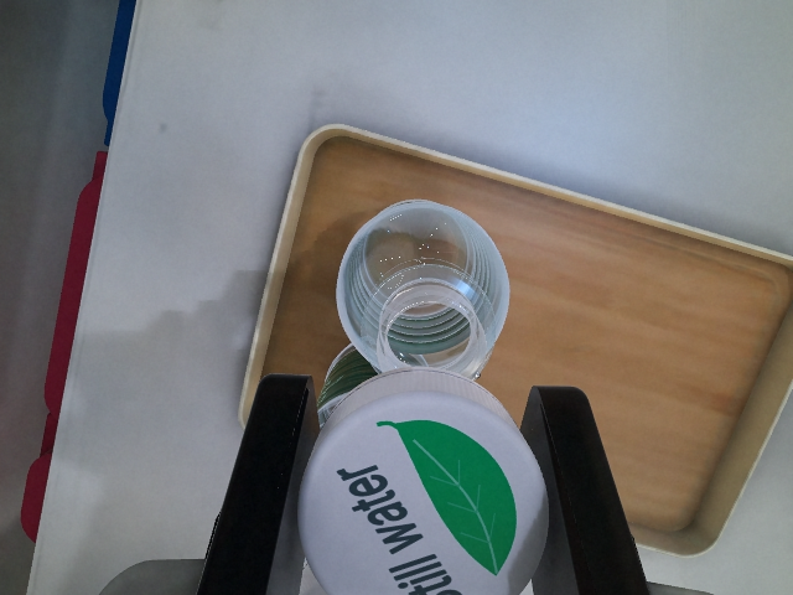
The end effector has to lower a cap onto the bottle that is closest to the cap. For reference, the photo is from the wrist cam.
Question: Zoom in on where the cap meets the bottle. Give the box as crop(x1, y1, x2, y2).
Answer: crop(170, 145, 620, 595)
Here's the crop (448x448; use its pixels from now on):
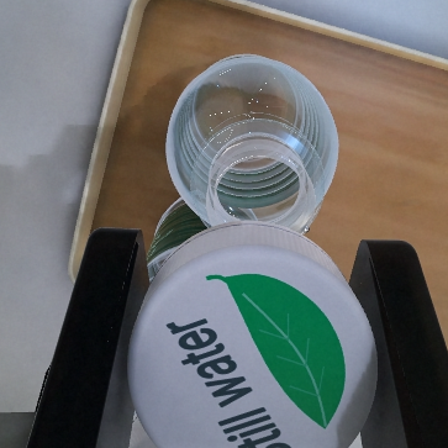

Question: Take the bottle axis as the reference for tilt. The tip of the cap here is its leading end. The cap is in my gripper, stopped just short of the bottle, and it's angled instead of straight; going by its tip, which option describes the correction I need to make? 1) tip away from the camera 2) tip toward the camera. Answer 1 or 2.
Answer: 2

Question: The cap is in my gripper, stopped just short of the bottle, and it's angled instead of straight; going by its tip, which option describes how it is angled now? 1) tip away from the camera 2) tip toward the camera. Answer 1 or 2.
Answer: 1

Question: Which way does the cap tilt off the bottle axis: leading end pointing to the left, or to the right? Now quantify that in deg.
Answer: 1° left

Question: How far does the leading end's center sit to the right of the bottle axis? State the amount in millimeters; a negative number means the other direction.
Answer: -5

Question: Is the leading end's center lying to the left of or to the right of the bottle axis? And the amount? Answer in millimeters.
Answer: 5 mm left

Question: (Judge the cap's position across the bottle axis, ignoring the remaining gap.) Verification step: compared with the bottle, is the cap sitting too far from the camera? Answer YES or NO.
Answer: YES

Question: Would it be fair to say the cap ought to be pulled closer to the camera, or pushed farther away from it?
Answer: pulled

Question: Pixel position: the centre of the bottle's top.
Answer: (260, 204)

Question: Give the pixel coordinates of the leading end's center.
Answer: (248, 326)

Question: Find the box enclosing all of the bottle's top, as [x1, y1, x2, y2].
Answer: [205, 149, 316, 256]

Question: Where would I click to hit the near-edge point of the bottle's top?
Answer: (255, 149)

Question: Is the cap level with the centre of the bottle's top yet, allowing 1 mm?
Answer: No

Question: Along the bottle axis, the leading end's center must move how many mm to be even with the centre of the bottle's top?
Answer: 42 mm

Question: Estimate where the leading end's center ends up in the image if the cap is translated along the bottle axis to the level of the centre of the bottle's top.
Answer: (243, 230)
